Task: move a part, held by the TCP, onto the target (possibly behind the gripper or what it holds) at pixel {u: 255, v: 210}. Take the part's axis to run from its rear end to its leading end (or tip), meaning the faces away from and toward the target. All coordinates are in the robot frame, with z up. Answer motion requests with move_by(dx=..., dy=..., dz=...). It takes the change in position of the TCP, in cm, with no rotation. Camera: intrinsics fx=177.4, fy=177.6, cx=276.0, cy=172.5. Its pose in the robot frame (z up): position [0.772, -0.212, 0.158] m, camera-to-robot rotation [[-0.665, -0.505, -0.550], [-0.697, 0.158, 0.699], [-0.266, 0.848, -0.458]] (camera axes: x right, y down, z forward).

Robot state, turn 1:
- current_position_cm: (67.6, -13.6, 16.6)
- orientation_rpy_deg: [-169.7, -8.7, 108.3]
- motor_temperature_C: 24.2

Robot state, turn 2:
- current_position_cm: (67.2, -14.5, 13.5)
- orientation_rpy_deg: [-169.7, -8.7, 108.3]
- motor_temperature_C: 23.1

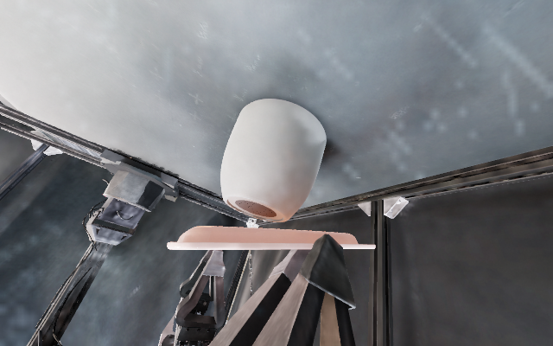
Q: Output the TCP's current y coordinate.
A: -14.5
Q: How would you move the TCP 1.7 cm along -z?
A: move_by(dx=0.0, dy=0.0, dz=-1.7)
